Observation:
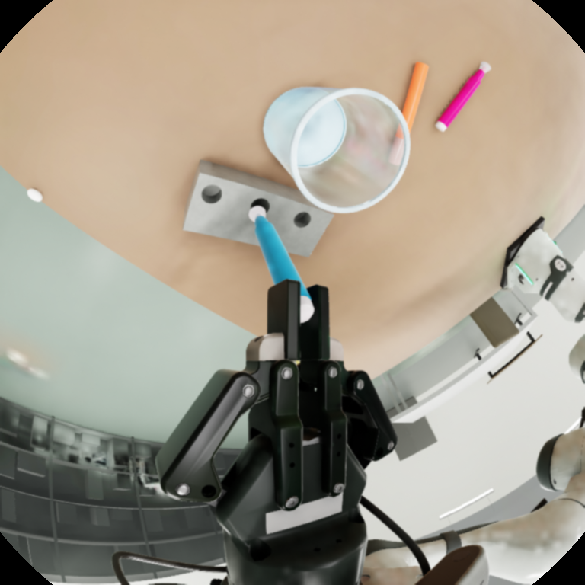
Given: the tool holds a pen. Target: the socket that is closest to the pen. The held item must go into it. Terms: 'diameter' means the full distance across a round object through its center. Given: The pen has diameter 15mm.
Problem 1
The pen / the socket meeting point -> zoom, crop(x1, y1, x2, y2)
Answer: crop(190, 180, 290, 280)
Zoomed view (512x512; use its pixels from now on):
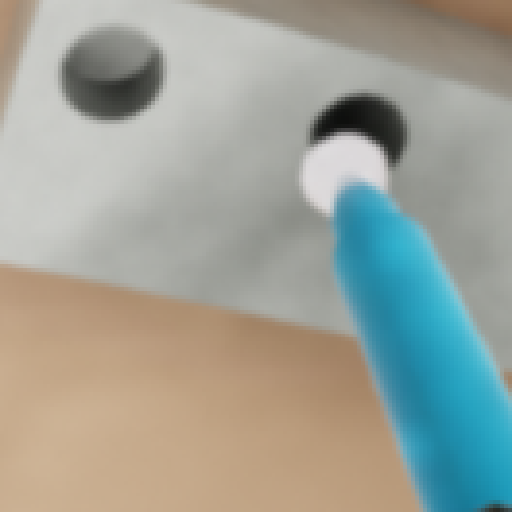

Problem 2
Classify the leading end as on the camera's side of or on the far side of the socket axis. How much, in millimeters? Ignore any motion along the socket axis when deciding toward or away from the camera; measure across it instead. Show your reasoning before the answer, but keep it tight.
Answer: Leading end at [342, 169], socket at [358, 139]
Gap along the axis ≈ 2.9 mm
Pushed straight in, it lands at [339, 162]
Its miss has a component of 13.6 px away from the camera
Scale that way ≈ 5.01 px/mm
Offset = 13.6 / 5.01 = 2.7 mm
=> Far side, 2.7 mm

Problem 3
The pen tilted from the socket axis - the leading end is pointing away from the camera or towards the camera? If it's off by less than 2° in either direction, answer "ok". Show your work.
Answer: If it were straight, the pen would be seen about 29° from end-on
It's seen about 25° from end-on
Its back end leans 29 - 25 = 4° towards the camera, so its leading end points away from the camera
=> Away
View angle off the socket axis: 29°
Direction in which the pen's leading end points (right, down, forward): [-0.28, -0.63, 0.72]
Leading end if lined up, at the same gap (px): [362, 146]
